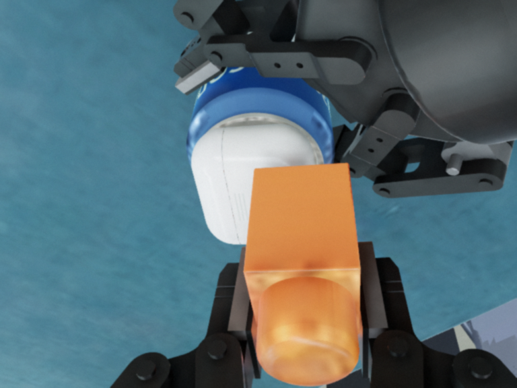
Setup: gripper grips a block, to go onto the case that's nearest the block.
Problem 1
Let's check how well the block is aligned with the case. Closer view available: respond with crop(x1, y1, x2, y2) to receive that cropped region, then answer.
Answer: crop(190, 68, 510, 388)
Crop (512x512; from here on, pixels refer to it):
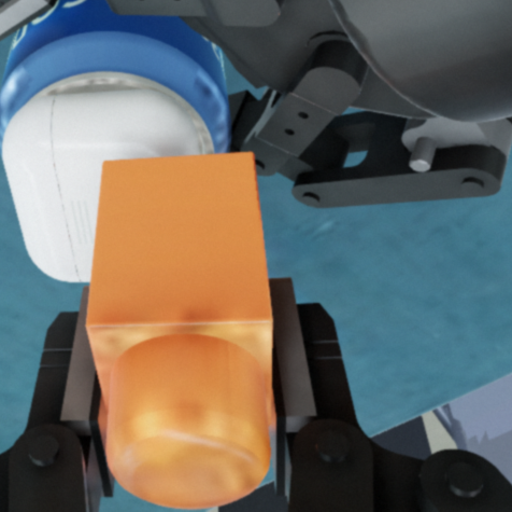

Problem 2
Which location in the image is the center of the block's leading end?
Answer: (187, 261)

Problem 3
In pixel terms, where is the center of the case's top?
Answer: (103, 222)

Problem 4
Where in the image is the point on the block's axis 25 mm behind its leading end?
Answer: (188, 355)

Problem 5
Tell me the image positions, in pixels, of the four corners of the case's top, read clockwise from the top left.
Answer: (15, 156), (170, 148), (181, 280), (47, 284)

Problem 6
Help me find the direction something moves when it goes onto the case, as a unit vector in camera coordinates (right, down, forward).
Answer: [0.07, -0.66, 0.74]

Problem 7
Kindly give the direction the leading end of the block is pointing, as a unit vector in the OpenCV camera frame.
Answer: [0.06, -0.69, 0.72]

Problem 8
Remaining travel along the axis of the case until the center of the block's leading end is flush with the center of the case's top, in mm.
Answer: 12.0 mm

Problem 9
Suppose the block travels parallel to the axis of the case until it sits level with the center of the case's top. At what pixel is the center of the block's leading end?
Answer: (186, 223)

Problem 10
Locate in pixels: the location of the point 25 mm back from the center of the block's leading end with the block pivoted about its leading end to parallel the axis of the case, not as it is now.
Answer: (188, 353)

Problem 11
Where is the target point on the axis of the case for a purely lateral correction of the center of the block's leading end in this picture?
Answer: (99, 259)

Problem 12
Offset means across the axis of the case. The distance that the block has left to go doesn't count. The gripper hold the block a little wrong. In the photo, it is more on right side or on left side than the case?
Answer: Right side

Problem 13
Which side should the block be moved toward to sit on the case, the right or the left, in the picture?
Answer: left

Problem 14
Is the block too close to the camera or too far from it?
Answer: Too close

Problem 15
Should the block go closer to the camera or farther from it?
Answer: Farther

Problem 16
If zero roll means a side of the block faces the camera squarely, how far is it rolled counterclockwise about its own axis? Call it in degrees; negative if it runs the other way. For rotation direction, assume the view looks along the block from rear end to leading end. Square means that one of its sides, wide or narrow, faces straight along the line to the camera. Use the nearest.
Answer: 3

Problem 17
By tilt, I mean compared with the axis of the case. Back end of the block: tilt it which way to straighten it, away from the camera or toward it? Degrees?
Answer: Toward the camera, 2°
